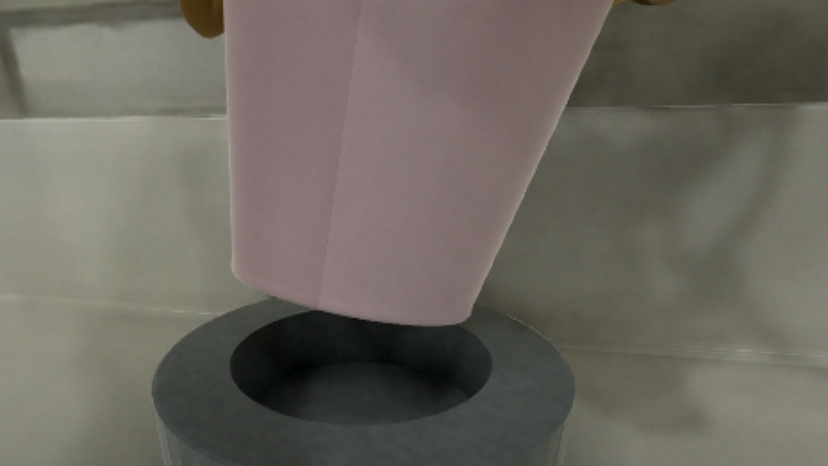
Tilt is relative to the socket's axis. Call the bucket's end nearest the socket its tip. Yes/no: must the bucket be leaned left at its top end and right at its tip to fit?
yes
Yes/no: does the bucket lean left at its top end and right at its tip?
no
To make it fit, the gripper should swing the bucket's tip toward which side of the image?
Right
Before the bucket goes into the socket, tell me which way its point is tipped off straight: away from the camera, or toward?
Toward
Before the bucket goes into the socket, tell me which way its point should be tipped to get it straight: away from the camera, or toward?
Away
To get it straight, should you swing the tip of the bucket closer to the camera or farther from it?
farther
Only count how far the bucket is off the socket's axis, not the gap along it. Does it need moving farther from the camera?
No.
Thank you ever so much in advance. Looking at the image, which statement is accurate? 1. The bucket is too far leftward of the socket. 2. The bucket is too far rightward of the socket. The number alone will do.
1
